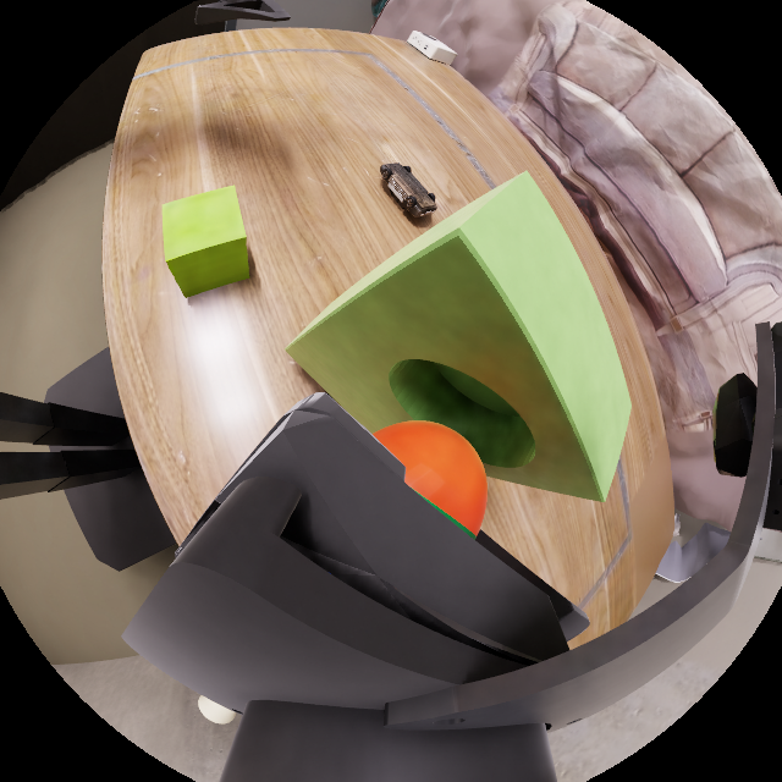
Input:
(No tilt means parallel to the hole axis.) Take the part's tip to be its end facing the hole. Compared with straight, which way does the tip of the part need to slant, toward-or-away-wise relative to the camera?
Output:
Away from the camera
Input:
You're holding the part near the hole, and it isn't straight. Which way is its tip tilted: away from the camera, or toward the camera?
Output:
toward
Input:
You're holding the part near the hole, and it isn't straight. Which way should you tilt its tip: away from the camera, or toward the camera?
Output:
away
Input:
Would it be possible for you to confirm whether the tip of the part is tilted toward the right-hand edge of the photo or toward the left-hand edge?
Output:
It is tilted toward the right-hand edge.
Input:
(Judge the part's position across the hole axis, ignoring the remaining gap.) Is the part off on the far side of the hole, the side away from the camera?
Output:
Yes
